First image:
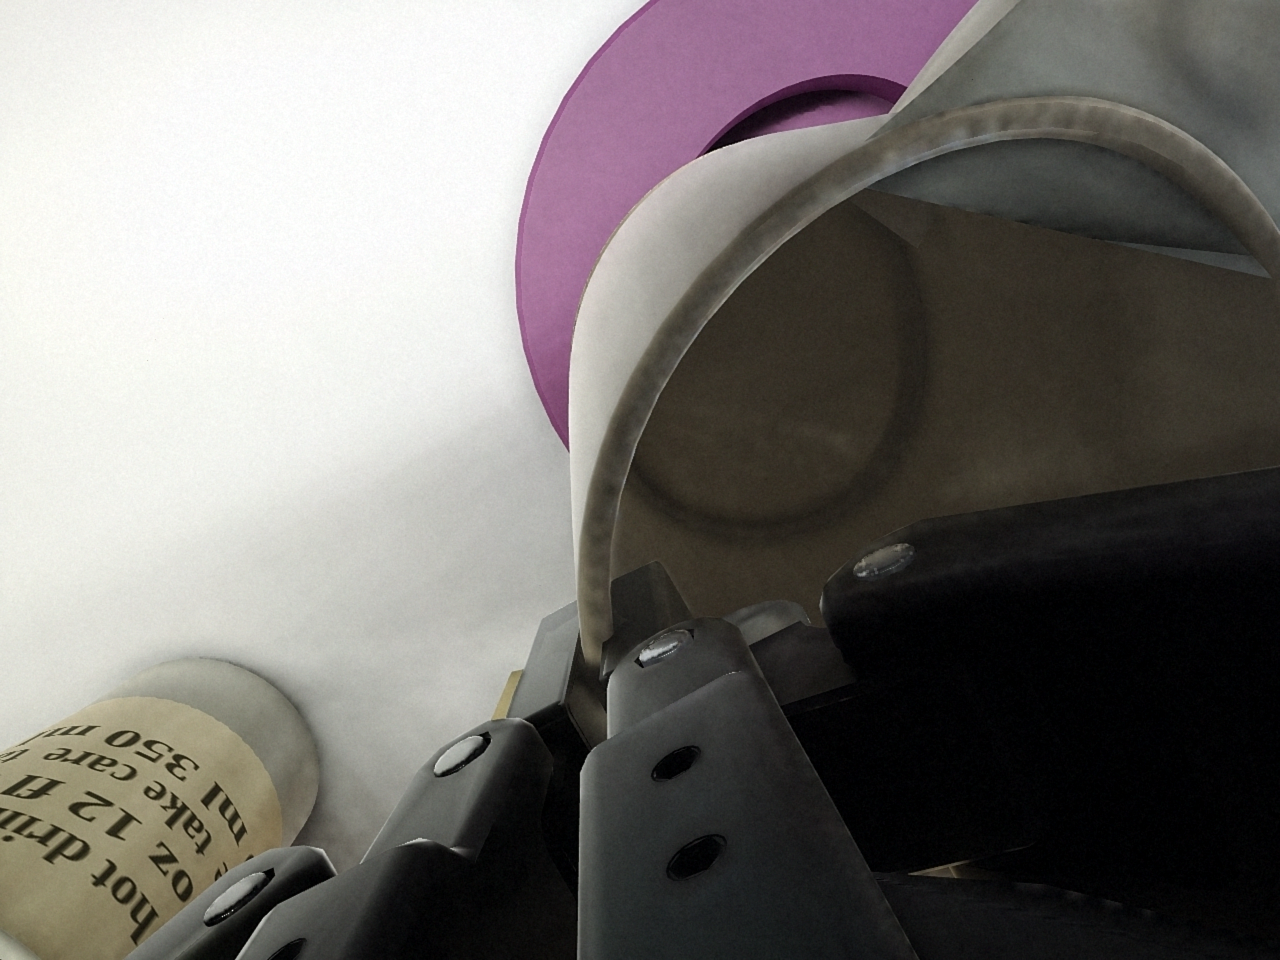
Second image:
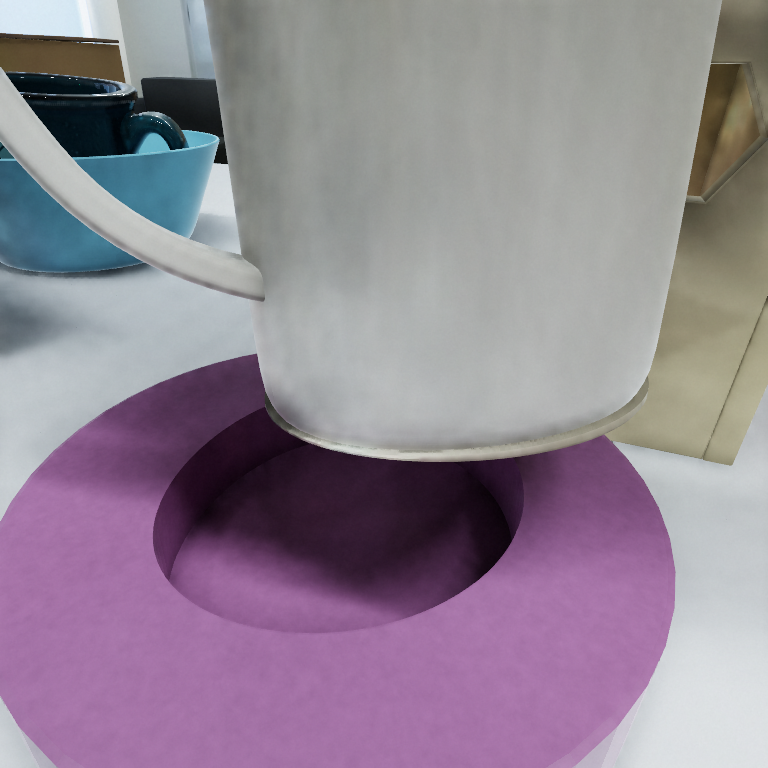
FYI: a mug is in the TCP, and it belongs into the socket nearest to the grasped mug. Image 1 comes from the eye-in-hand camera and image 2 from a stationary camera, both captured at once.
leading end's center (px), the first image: [763, 357]
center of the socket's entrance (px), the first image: [835, 282]
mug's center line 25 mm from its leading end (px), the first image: [795, 386]
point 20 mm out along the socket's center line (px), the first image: [852, 283]
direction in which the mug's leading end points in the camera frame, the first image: [-0.11, -0.32, 0.94]
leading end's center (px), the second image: [447, 376]
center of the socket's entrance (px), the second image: [341, 475]
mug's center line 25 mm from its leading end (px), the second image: [449, 258]
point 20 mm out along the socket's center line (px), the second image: [340, 403]
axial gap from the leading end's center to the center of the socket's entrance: 26.3 mm
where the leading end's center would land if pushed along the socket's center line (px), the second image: [438, 472]
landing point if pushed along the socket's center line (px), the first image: [753, 347]

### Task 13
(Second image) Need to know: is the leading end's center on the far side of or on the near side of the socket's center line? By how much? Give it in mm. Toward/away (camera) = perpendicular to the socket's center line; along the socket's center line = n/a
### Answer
2.8 mm to the far side

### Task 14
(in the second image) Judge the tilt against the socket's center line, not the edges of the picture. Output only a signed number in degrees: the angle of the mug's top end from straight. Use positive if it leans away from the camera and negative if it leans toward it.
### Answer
10
